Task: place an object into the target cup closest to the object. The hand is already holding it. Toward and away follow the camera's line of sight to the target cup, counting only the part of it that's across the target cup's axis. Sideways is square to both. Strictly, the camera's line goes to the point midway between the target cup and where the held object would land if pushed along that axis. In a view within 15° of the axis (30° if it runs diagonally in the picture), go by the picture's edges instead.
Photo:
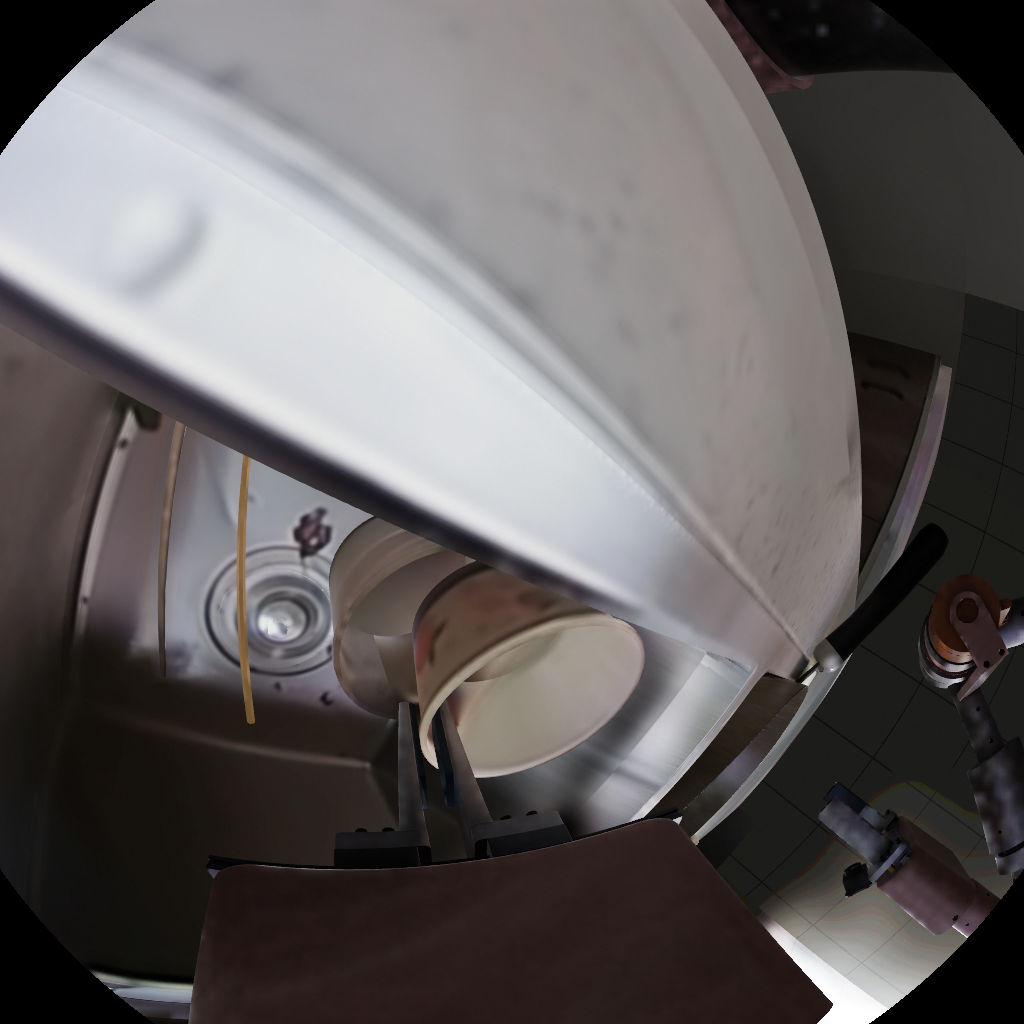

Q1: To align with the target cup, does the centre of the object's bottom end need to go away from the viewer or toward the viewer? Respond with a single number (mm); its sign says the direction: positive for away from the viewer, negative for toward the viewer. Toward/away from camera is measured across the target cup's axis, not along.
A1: 3

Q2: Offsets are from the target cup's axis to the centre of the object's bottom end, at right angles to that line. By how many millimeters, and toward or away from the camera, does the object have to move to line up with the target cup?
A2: 3 mm away from the camera.

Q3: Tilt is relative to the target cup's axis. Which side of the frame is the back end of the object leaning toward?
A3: Left

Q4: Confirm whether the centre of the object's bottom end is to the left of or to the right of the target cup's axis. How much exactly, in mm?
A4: right, 29 mm

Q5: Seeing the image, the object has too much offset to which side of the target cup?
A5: The right

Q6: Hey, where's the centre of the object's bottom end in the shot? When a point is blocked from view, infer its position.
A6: (492, 622)

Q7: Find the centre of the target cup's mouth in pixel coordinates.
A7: (443, 643)

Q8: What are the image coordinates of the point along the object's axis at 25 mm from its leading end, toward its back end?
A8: (508, 653)

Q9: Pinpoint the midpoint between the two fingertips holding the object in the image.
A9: (424, 720)

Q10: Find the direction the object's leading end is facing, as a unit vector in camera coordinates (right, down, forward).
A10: [-0.38, -0.46, 0.80]

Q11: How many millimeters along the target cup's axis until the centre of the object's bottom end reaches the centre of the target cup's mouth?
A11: 13 mm

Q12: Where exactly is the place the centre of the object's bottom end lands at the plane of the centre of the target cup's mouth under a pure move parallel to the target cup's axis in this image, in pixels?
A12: (481, 610)

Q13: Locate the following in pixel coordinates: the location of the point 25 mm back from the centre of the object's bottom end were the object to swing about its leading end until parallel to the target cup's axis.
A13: (515, 648)

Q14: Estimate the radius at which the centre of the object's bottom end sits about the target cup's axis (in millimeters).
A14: 30 mm
